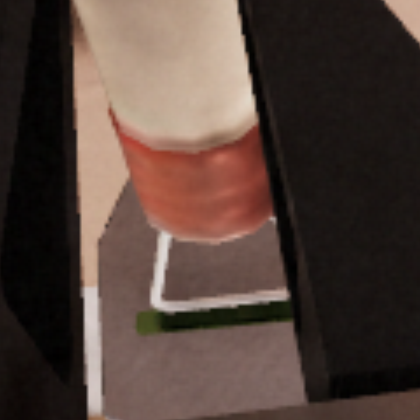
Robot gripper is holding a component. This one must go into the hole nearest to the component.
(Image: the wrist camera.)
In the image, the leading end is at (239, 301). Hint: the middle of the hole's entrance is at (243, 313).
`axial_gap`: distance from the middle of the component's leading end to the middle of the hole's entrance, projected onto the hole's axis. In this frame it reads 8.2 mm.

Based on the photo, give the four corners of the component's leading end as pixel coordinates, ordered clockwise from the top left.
(164, 305), (314, 288), (315, 297), (165, 314)

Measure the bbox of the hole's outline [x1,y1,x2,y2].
[153, 295, 334, 331]

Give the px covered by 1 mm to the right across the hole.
5.0

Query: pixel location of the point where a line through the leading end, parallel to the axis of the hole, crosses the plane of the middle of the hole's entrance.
(241, 309)

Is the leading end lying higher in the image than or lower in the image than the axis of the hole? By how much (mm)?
0.7 mm higher

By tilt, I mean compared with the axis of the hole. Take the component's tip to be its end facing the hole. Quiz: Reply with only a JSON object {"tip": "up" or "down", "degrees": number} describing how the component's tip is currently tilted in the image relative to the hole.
{"tip": "down", "degrees": 8}

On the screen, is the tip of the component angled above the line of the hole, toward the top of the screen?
No

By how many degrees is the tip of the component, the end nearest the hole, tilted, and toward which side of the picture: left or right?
3° to the right
